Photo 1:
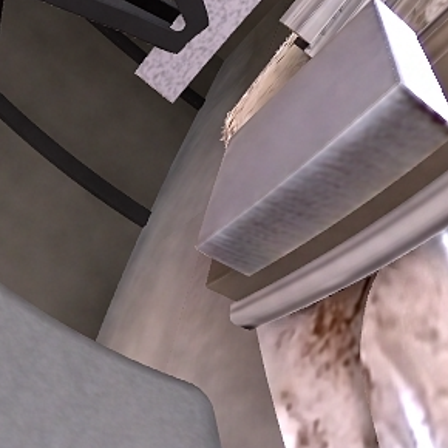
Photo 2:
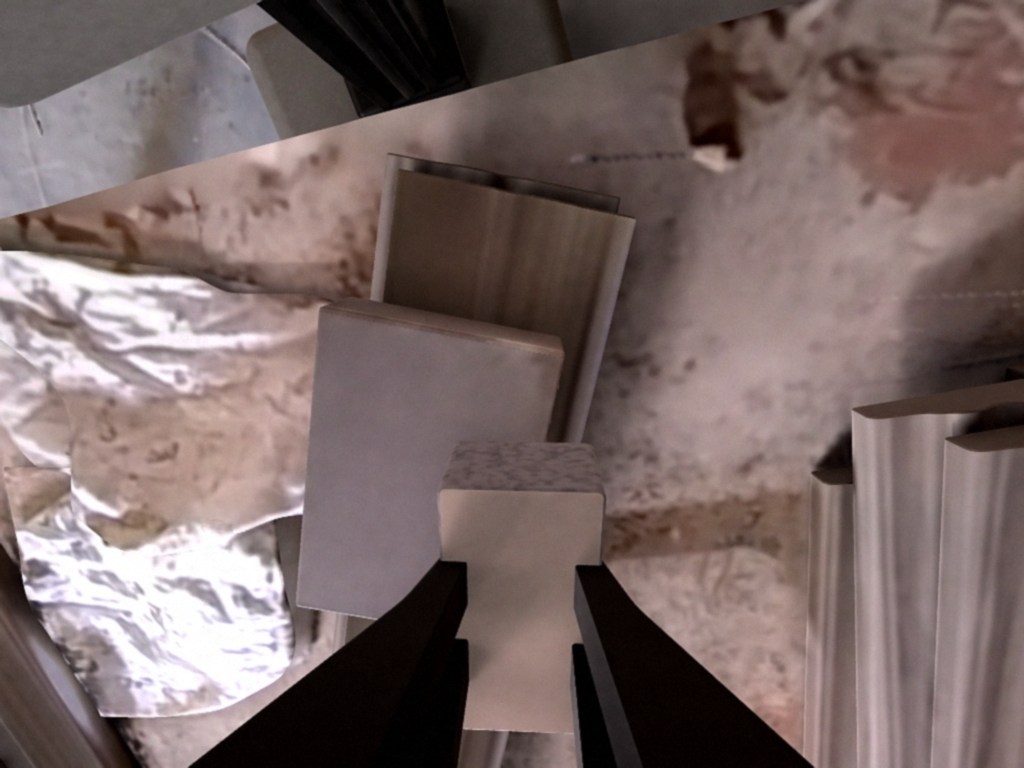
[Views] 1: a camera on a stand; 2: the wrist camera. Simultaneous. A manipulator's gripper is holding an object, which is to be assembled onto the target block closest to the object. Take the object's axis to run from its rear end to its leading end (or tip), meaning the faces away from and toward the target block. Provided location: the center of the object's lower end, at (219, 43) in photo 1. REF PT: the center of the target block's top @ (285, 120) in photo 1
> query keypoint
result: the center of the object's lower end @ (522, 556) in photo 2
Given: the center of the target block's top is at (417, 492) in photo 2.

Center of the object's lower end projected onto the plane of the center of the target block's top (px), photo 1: (279, 90)
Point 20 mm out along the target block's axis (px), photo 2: (400, 530)
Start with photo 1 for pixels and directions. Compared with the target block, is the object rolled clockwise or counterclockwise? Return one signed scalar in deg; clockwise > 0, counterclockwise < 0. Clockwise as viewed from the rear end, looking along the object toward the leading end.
-11
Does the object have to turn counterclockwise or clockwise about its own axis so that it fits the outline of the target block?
Clockwise
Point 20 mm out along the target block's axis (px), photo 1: (241, 88)
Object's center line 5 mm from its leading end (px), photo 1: (209, 35)
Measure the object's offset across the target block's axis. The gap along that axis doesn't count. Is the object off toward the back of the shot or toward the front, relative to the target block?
Toward the back
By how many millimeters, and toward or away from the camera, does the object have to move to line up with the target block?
30.9 mm toward the camera.
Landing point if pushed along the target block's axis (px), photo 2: (524, 486)
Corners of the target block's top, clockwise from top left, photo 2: (316, 304), (567, 354), (500, 646), (293, 607)
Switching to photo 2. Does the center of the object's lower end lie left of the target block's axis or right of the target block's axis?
Right
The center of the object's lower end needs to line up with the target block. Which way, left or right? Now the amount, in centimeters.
Left, 3.04 cm
